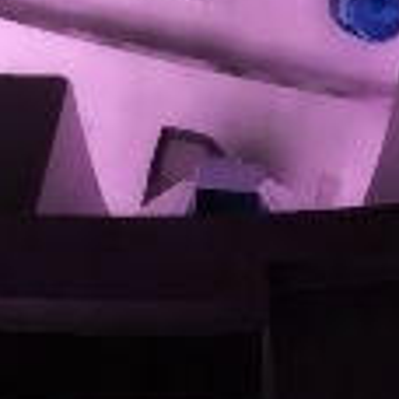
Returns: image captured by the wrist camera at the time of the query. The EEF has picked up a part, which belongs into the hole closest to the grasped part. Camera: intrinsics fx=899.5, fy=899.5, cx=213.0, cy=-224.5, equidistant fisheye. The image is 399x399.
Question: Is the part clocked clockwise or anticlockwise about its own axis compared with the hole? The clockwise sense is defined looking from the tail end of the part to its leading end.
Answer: anticlockwise
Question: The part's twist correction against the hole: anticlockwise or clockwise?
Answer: The twist correction is clockwise.
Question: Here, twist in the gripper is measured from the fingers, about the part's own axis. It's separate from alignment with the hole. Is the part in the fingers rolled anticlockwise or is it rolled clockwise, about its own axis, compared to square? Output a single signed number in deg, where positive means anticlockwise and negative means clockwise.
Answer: -6
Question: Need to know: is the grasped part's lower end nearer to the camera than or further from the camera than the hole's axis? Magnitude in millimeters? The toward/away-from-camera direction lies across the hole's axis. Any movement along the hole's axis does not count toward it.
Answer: further, 3.2 mm
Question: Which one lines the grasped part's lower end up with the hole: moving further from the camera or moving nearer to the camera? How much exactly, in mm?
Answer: nearer, 3.2 mm
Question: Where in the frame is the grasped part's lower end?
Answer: [224, 196]
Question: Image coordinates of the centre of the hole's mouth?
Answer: [184, 186]
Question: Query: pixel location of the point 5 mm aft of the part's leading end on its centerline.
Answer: [224, 204]
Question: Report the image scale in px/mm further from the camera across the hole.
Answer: 4.7
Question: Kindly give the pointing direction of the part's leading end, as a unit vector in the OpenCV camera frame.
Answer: [-0.01, 0.12, 0.99]
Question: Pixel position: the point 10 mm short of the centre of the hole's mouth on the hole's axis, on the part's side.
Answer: [186, 203]
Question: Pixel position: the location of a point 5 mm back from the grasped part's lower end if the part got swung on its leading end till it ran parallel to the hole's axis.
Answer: [226, 204]
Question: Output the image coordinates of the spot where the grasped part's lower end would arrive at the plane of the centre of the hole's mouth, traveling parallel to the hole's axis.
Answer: [223, 193]
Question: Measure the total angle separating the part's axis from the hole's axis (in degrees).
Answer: 4 degrees
